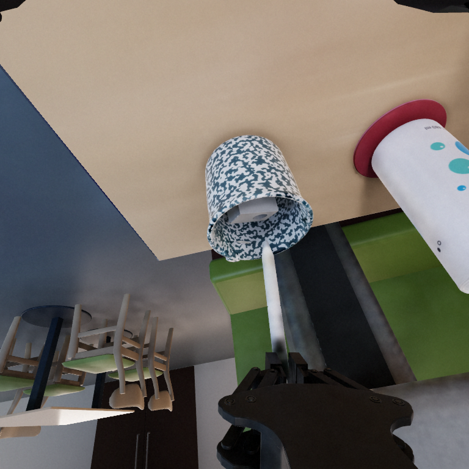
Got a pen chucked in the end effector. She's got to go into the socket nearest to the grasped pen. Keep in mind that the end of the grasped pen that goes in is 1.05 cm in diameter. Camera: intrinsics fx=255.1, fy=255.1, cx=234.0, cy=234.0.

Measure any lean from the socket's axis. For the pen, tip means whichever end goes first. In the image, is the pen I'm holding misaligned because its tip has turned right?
Yes

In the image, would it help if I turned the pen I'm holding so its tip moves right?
No

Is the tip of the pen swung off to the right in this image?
Yes.

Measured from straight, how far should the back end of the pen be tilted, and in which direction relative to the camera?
16°, away from the camera

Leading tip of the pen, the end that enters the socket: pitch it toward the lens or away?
Toward the lens
